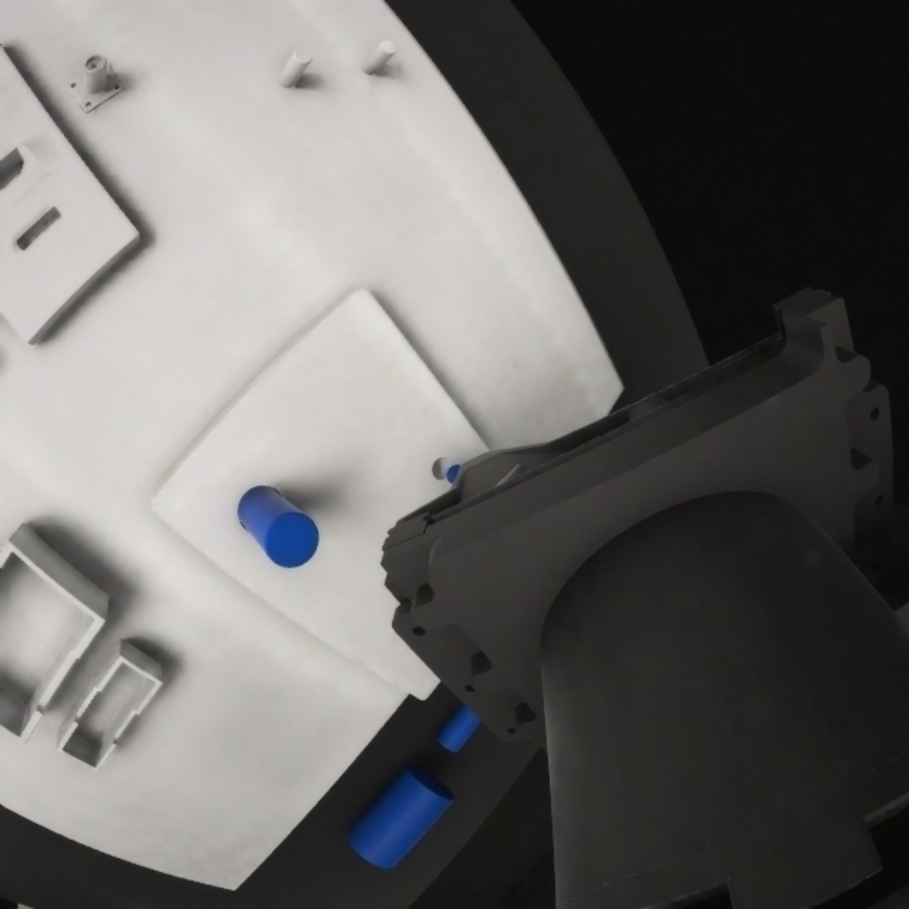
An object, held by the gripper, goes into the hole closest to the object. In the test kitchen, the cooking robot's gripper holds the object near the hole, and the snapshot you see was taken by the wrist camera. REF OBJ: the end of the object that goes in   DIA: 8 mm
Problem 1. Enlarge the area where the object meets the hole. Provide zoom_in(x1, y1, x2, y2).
zoom_in(380, 380, 530, 530)
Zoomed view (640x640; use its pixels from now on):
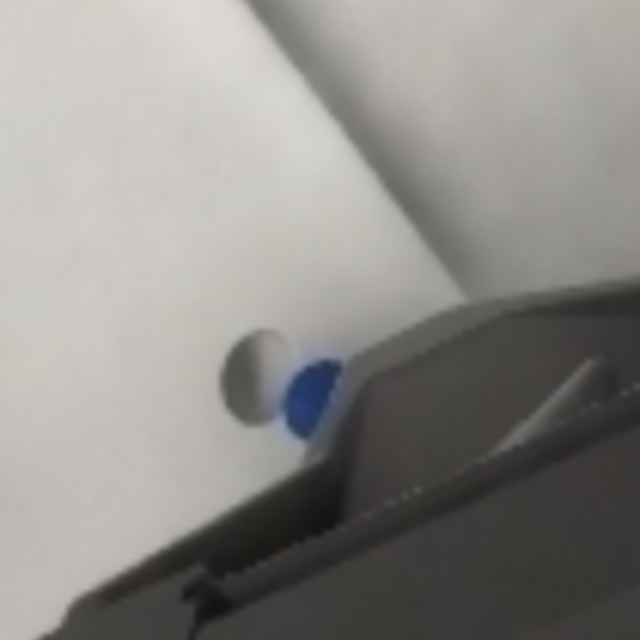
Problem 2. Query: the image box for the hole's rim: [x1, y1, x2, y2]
[222, 330, 301, 424]
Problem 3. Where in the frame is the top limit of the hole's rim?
(274, 331)
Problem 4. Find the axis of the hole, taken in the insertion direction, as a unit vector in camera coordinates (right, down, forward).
[-0.59, -0.12, 0.79]
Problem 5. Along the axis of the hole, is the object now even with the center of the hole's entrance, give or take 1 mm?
no
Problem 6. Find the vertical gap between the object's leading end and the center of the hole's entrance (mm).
4.4 mm
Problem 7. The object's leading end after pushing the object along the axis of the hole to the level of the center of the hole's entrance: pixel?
(292, 393)
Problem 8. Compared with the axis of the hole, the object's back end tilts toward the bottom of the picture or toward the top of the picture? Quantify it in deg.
Can't tell exactly from this view: somewhere between 11° up and 18° down. A closer look or another angle would help.
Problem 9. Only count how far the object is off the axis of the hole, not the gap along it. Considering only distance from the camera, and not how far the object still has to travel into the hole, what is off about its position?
It is too far from the camera
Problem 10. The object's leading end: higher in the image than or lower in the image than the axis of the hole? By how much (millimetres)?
lower, 0.8 mm
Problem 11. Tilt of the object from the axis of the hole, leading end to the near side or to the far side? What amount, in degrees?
Unclear from this view: probably between 5° to the far side and 34° to the far side. I'd look again from closer, or from another side.
